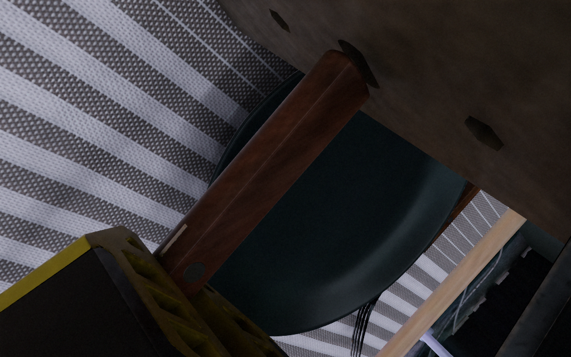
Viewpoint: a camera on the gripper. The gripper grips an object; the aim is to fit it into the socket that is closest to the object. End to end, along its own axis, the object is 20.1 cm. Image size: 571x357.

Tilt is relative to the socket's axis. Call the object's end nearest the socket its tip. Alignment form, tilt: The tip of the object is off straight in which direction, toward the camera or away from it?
The tip is off straight by 5.9° away from the camera.
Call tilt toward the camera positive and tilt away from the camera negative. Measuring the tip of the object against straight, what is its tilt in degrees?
-5.9°
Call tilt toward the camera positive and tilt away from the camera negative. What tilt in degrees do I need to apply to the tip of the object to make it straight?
+5.9°
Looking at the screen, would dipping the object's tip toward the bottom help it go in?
Yes
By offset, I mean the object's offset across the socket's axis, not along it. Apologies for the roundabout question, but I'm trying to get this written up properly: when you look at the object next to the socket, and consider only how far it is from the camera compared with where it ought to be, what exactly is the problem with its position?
It's too close to the camera
